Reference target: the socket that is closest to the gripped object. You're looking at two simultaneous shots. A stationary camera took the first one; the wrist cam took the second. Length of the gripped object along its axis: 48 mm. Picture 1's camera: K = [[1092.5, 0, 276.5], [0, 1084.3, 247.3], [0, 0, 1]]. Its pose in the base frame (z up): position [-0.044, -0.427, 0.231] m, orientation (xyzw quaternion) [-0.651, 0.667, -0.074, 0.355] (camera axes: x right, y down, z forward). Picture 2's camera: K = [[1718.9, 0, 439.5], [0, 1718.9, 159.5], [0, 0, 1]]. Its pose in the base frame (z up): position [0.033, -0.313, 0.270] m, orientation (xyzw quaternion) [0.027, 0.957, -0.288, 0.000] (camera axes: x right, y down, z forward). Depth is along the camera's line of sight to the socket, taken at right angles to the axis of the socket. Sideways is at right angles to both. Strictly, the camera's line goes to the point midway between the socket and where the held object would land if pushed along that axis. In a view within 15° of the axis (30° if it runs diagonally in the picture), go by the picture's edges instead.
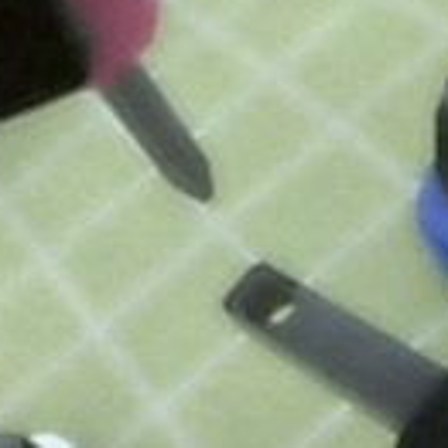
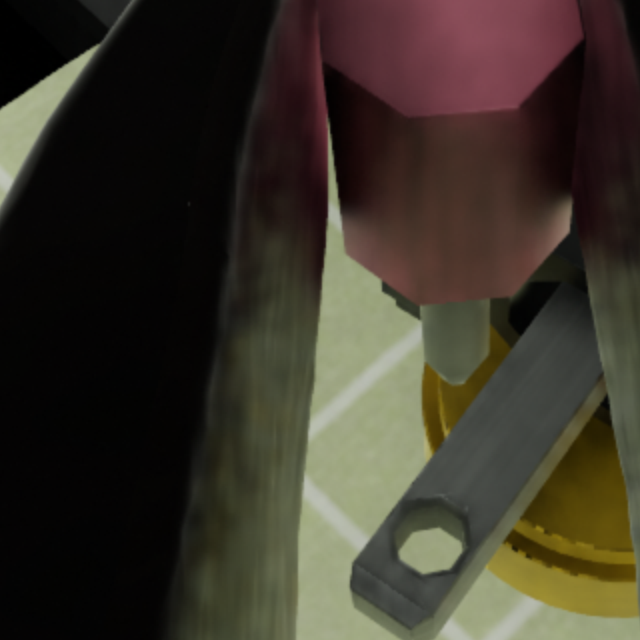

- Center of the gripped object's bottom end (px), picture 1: (207, 197)
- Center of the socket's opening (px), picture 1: (272, 301)
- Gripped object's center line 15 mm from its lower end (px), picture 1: (145, 112)
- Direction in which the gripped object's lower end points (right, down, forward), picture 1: [0.39, 0.56, 0.73]
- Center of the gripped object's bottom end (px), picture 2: (456, 373)
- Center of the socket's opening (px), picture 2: (429, 536)
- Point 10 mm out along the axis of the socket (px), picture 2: (427, 494)
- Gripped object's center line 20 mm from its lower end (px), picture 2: (453, 249)
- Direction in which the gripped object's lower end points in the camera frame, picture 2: [0.02, 0.54, 0.84]
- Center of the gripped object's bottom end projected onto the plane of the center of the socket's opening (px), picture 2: (458, 501)
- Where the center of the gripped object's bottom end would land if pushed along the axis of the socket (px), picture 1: (292, 316)

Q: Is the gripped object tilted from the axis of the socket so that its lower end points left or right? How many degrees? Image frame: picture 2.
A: 0°

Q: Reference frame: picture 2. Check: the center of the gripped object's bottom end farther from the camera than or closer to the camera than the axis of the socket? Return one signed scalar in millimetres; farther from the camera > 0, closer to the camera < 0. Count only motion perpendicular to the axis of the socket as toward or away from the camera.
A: 3.3

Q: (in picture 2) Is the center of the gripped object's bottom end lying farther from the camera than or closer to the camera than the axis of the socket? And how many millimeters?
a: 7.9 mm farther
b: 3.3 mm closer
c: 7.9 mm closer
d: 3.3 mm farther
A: d
